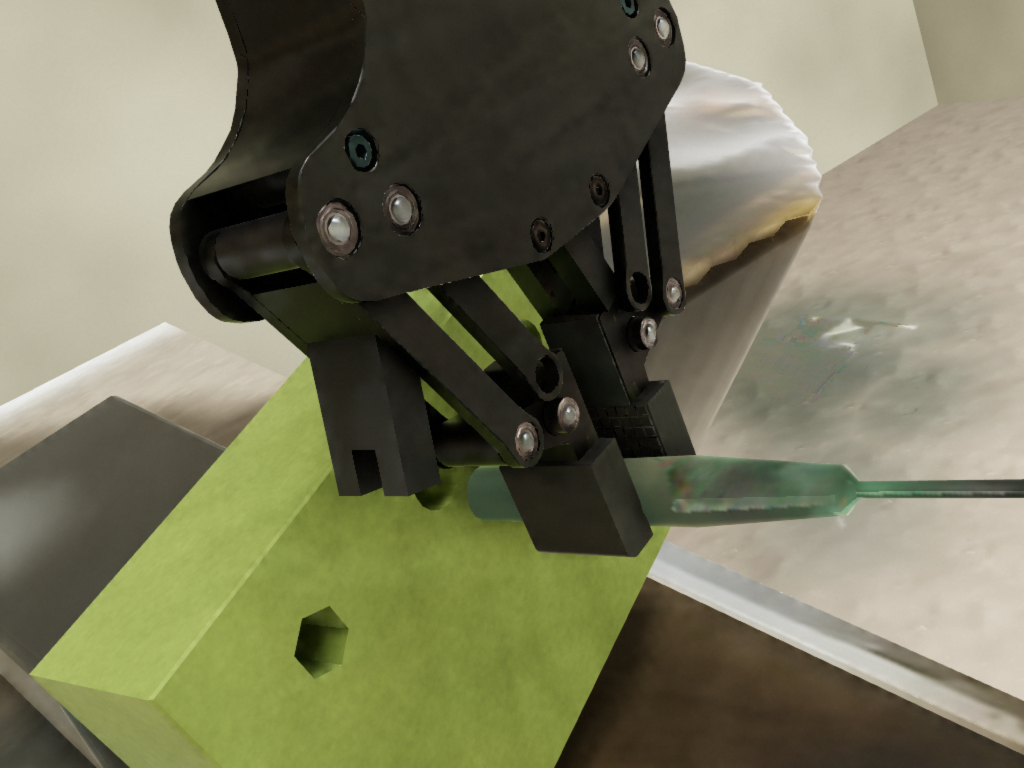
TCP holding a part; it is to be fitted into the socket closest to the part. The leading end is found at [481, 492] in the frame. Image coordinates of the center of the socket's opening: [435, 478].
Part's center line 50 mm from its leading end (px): [729, 491]
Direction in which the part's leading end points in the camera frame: [-0.76, 0.07, 0.64]
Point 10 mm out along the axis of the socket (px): [476, 477]

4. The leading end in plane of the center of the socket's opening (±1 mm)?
No
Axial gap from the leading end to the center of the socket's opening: 6.4 mm
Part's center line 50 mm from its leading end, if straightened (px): [730, 491]
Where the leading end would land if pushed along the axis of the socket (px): [455, 492]

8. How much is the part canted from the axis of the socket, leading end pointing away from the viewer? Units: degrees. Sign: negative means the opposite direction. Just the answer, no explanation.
0

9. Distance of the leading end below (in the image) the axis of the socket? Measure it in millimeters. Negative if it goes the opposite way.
2.7

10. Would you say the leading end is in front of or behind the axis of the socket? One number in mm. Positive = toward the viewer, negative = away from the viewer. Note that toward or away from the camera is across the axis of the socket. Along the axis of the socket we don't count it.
-5.3
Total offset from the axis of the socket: 6.0 mm
